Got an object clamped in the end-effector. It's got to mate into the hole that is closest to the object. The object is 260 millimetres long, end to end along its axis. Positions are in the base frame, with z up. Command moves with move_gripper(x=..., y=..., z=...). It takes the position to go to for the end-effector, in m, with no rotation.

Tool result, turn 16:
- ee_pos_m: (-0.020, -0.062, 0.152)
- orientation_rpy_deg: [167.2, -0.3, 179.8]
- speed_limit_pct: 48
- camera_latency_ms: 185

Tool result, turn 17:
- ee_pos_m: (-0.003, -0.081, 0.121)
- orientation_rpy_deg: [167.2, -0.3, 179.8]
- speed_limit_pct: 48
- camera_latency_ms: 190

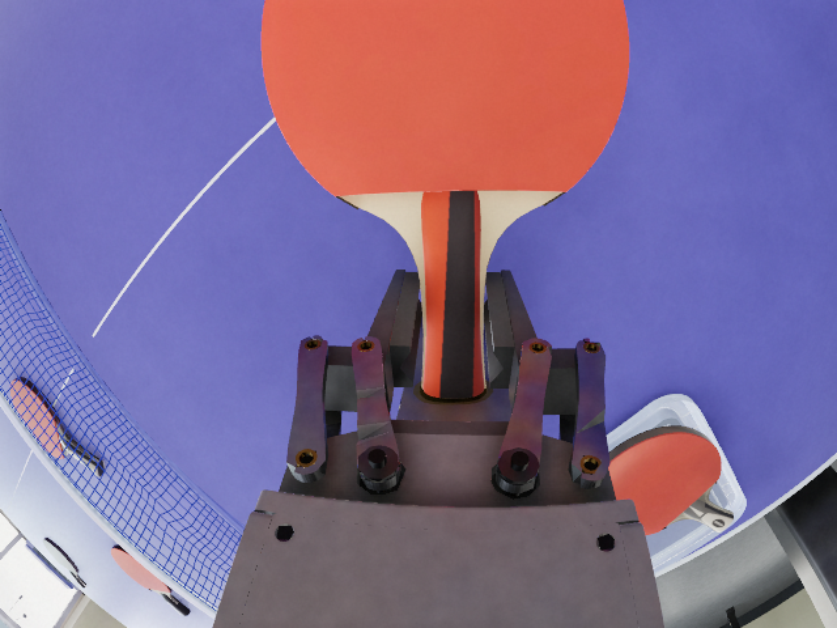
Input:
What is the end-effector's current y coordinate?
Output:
-0.081 m
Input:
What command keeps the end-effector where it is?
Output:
move_gripper(x=-0.003, y=-0.081, z=0.121)
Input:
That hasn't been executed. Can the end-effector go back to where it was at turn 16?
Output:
move_gripper(x=-0.020, y=-0.062, z=0.152)
